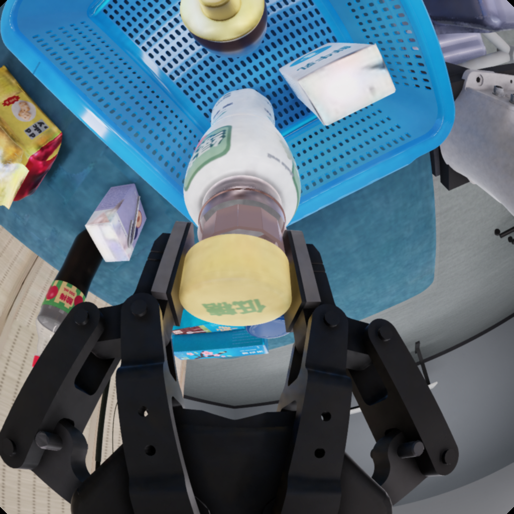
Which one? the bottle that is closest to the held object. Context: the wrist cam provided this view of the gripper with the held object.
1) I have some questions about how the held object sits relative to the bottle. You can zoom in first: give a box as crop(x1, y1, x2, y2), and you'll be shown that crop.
crop(190, 180, 350, 340)
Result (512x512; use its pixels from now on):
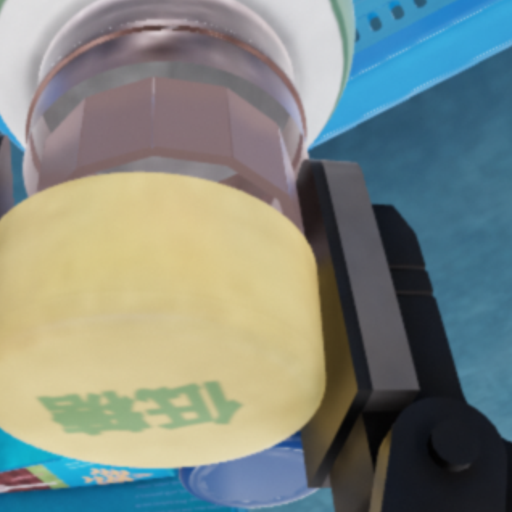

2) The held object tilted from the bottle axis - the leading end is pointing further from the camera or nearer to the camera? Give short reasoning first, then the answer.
If it were straight, the held object would be seen about 50° from end-on
It's seen about 56° from end-on
Its back end leans 56 - 50 = 6° further from the camera, so its leading end points nearer to the camera
Answer: nearer

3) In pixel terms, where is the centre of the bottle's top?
(166, 252)

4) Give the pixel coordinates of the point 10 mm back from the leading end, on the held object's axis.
(145, 355)

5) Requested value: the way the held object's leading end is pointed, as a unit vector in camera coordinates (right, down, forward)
[-0.01, -0.80, 0.59]

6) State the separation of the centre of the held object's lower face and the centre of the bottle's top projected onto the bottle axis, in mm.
4.6

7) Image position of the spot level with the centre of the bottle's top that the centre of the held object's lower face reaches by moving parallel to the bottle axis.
(148, 254)

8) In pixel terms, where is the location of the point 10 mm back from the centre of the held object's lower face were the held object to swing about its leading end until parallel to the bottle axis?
(147, 350)
